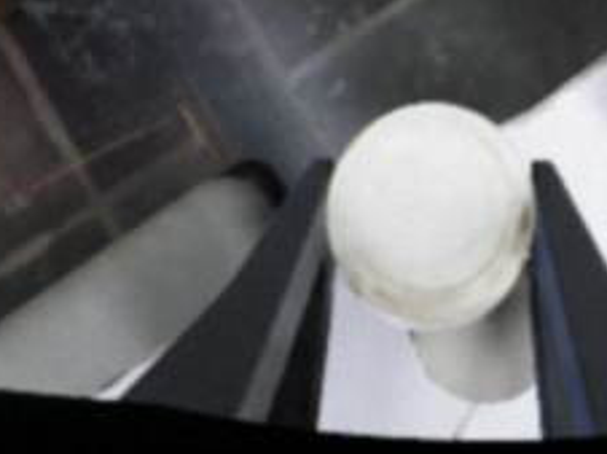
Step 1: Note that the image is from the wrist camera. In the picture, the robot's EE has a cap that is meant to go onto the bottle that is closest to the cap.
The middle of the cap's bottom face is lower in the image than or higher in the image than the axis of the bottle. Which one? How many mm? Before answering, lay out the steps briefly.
Leading end at (432, 223), bottle at (487, 323)
Gap along the axis ≈ 5.1 mm
Pushed straight on, it lands at (432, 221)
Its miss has a component of 101.8 px toward the top of the picture
Scale that way ≈ 6.35 px/mm
Offset = 101.8 / 6.35 = 16.0 mm
Final answer: 16.0 mm higher

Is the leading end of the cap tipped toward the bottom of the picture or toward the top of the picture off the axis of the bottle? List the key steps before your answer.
Leading end at (432, 223)
10 mm back along its center line: (429, 210)
If it were straight, that would be at (430, 229)
The difference has a component of 18.3 px toward the top of the picture
At about 6.91 px/mm, that's 18.3 / 6.91 = 2.6 mm
Its back end leans asin(2.6 / 10) = 15° that way, so its leading end points toward the bottom of the picture
Final answer: Down

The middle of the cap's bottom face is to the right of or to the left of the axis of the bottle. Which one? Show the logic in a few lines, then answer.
Leading end at (432, 223), bottle at (487, 323)
Gap along the axis ≈ 5.1 mm
Pushed straight on, it lands at (432, 221)
Its miss has a component of 53.8 px to the left
Scale that way ≈ 6.11 px/mm
Offset = 53.8 / 6.11 = 8.8 mm
Final answer: Left
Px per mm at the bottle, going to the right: 6.2
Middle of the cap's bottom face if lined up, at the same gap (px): (488, 329)
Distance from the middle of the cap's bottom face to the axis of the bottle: 18.3 mm
